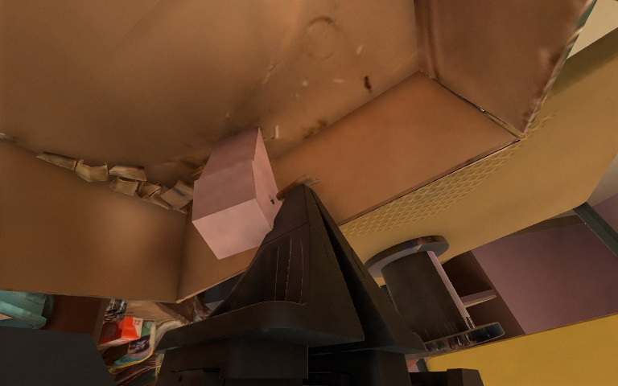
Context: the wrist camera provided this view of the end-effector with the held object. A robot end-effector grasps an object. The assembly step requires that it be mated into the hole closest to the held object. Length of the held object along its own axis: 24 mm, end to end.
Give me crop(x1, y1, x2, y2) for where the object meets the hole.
crop(260, 150, 360, 250)
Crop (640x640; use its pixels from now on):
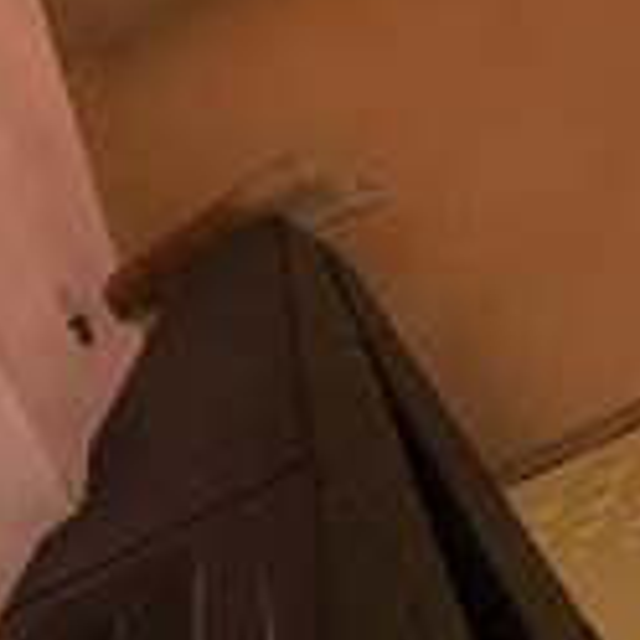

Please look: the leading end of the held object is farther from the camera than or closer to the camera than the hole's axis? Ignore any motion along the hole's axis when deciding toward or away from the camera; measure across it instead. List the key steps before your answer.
Leading end at (111, 303), hole at (72, 313)
Gap along the axis ≈ 1.5 mm
Pushed straight in, it lands at (94, 309)
Its miss has a component of 21.9 px farther from the camera
Scale that way ≈ 3.08 px/mm
Offset = 21.9 / 3.08 = 7.1 mm
Final answer: farther

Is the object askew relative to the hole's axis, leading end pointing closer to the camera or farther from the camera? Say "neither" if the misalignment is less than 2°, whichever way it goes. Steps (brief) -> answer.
If it were straight, the object would be seen about 77° from end-on
It's seen about 69° from end-on
Its back end leans 77 - 69 = 8° closer to the camera, so its leading end points farther from the camera
Final answer: farther

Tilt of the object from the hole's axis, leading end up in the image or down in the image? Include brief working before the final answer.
Leading end at (111, 303)
20 mm back along its center line: (325, 195)
If it were straight, that would be at (341, 220)
The difference has a component of 28.1 px up in the image
At about 12.59 px/mm, that's 28.1 / 12.59 = 2.2 mm
Its back end leans asin(2.2 / 20) = 6° that way, so its leading end points down in the image
Final answer: down

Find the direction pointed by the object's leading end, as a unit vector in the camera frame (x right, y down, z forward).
[-0.87, 0.43, 0.23]

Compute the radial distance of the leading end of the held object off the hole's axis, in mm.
7.1 mm
